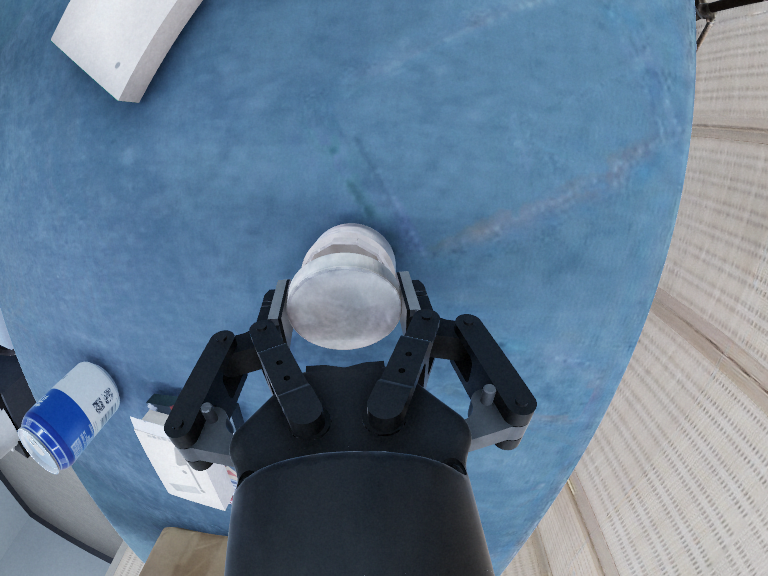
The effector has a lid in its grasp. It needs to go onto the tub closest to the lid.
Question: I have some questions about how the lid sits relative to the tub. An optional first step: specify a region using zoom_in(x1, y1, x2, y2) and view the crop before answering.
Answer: zoom_in(260, 200, 430, 370)
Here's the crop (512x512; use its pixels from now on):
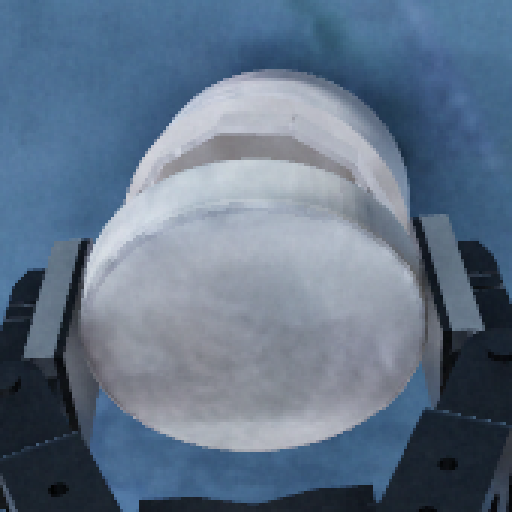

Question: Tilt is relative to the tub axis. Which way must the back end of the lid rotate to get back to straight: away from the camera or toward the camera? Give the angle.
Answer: Toward the camera, 15°

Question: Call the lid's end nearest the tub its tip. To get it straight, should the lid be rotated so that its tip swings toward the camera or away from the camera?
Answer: Away from the camera

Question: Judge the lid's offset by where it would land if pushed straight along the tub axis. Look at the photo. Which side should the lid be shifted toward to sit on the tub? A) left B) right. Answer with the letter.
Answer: A

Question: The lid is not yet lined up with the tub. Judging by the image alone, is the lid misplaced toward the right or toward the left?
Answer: Toward the right

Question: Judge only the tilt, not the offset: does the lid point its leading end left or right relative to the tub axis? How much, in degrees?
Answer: left, 14°
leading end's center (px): (253, 292)
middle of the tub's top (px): (256, 257)
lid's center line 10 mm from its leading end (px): (254, 332)
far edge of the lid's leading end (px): (206, 399)
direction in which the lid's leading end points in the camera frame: [-0.10, -0.66, 0.75]
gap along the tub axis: 0.0152 m
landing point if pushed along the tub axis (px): (264, 258)
